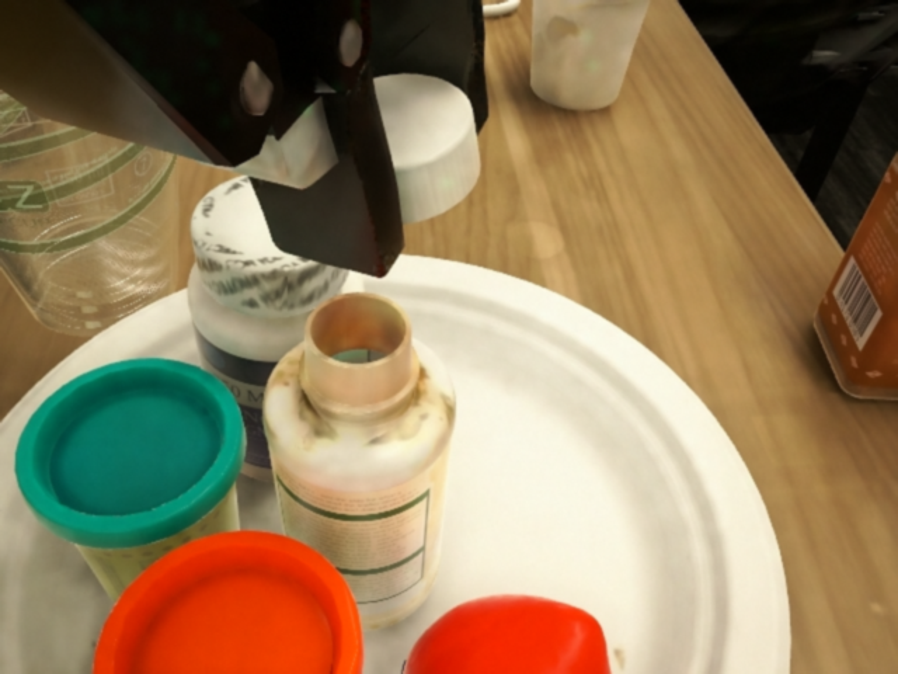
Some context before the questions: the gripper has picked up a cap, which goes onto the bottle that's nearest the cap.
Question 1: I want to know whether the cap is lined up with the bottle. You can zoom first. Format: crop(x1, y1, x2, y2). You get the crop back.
crop(270, 10, 630, 370)
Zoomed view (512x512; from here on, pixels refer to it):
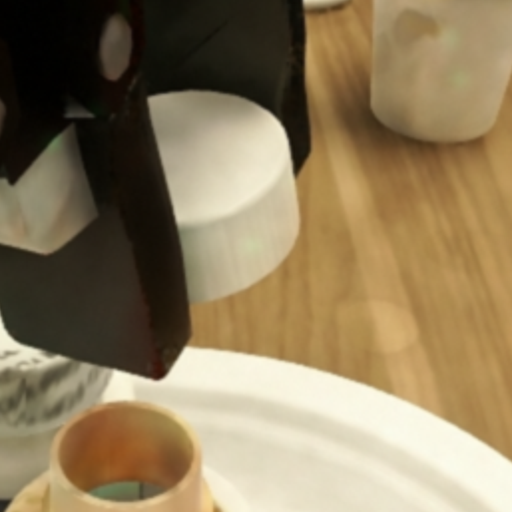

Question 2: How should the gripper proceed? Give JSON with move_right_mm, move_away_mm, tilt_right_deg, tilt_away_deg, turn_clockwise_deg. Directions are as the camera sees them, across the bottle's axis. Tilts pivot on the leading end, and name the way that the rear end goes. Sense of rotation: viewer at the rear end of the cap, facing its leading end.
{"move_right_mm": -8.1, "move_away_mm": -2.1, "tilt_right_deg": 10, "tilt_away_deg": 4, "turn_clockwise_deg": 0}

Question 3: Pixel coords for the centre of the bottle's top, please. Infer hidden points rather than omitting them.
(126, 451)

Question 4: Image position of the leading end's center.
(188, 231)

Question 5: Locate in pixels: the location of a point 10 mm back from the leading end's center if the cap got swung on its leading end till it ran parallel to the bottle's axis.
(190, 159)

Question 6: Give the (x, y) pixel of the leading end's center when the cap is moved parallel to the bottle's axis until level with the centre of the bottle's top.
(183, 440)
